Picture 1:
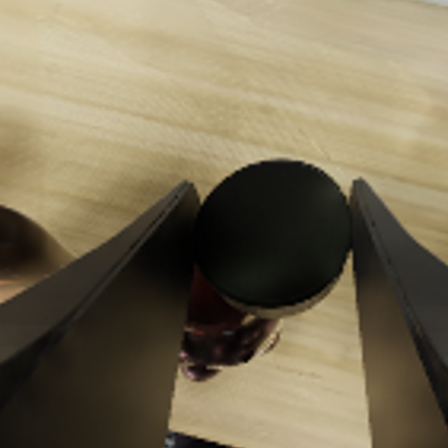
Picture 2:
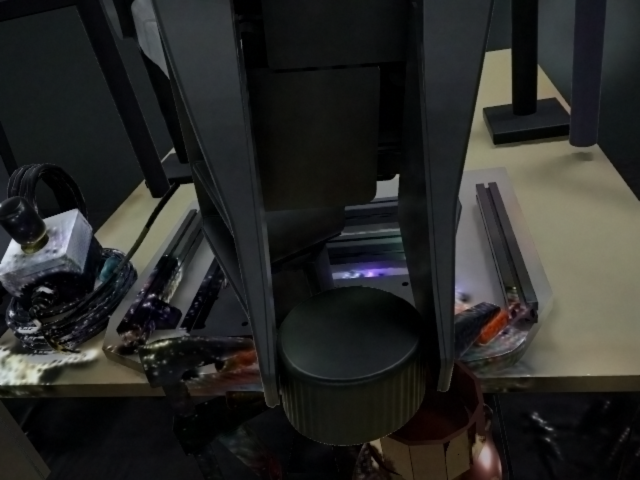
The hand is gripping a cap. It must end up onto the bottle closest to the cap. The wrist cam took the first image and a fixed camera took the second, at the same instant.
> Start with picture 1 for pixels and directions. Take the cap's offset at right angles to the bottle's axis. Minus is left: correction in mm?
-18 mm
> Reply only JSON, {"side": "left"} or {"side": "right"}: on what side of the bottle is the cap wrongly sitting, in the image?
{"side": "right"}
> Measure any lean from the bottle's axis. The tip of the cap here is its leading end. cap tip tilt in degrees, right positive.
8
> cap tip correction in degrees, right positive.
-8
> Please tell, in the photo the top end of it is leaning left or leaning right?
left
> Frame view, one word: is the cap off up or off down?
up
